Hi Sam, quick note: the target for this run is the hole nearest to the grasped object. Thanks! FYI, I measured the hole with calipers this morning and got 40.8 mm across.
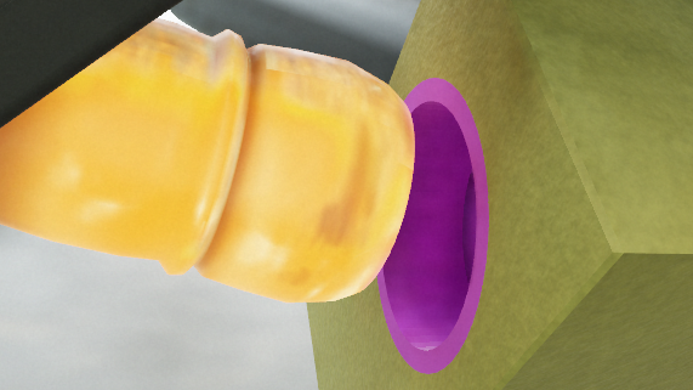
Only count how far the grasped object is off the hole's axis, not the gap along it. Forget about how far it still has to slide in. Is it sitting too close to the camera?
Yes
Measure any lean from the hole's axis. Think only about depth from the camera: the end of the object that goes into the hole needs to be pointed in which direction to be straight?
Toward the camera
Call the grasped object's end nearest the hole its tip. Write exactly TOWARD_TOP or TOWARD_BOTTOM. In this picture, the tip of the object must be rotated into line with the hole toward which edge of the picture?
TOWARD_TOP
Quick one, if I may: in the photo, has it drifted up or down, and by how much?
Up, 4.4 mm
